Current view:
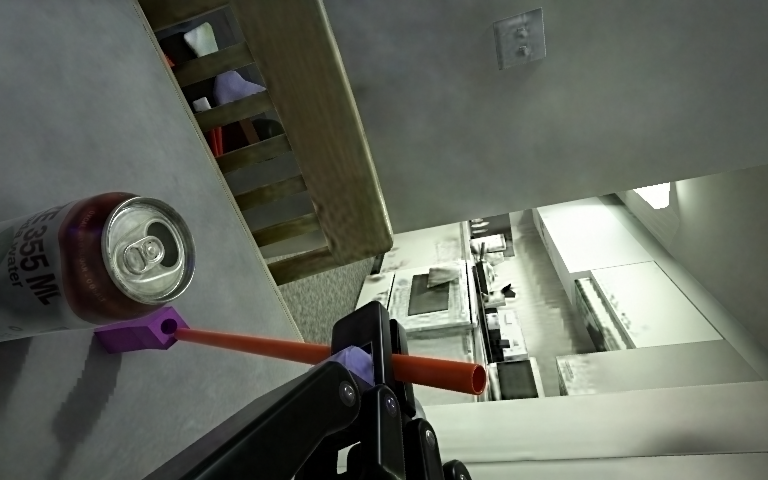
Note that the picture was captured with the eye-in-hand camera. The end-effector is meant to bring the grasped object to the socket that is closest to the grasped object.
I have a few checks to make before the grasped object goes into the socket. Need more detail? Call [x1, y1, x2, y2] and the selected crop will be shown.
[150, 280, 250, 380]
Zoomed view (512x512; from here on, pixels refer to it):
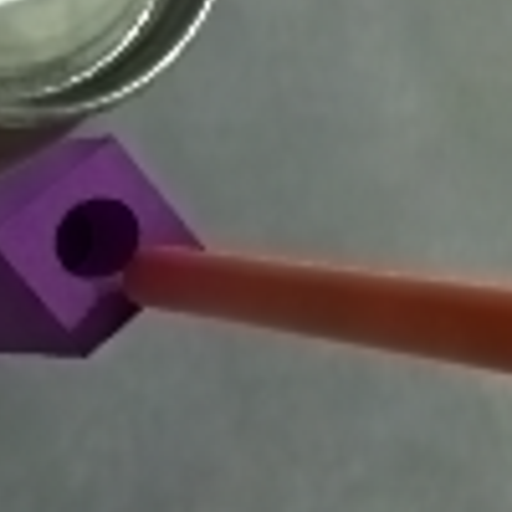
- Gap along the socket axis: 4 mm
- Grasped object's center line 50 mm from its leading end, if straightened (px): [347, 275]
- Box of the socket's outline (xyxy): [54, 197, 140, 280]
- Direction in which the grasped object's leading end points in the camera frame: [-0.71, 0.11, 0.69]
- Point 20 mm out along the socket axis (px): [167, 236]
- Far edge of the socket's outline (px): [140, 238]
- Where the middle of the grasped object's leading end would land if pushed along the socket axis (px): [140, 276]
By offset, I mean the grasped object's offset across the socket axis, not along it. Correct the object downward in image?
No
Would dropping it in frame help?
No
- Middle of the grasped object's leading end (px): [154, 276]
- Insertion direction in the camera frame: [-0.77, 0.15, 0.62]
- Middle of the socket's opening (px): [98, 238]
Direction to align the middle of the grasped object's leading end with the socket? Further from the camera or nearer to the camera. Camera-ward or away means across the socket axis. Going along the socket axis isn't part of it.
Nearer
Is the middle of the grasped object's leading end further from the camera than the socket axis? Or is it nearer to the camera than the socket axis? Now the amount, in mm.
Further, 6 mm
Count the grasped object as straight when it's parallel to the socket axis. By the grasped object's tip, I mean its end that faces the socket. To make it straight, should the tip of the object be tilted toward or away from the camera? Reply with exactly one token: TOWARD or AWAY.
TOWARD
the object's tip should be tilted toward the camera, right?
yes
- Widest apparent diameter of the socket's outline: 89 px
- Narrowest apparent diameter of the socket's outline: 79 px
